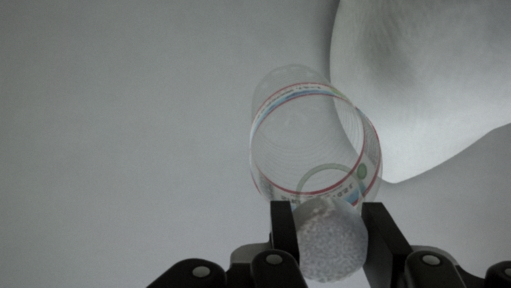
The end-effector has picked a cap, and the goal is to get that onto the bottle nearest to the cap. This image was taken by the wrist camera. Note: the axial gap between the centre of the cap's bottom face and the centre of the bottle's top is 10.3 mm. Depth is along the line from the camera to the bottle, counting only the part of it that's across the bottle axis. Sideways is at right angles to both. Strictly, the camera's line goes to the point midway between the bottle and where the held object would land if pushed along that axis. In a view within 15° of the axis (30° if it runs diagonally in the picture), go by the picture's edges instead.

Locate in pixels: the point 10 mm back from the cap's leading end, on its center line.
x=328, y=246

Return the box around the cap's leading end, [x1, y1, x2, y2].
[284, 195, 363, 268]

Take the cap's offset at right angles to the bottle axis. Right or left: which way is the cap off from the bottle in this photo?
It's off to the left.

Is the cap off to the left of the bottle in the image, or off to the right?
It's off to the left.

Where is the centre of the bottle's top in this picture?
x=334, y=208

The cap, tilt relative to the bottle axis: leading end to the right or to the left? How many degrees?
Left, 1 degree

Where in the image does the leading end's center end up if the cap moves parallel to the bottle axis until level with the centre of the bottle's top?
x=319, y=220

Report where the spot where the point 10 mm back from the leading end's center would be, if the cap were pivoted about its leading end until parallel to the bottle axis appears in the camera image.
x=328, y=246

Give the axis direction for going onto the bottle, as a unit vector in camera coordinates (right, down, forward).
[-0.01, -0.28, 0.96]

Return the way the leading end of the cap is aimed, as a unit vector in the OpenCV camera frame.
[-0.01, -0.27, 0.96]

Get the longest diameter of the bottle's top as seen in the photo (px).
61 px

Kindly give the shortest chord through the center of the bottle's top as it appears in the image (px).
54 px

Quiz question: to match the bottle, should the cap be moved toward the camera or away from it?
Toward it

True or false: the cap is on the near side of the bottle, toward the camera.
False

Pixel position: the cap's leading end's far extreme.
x=336, y=266

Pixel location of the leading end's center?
x=323, y=232
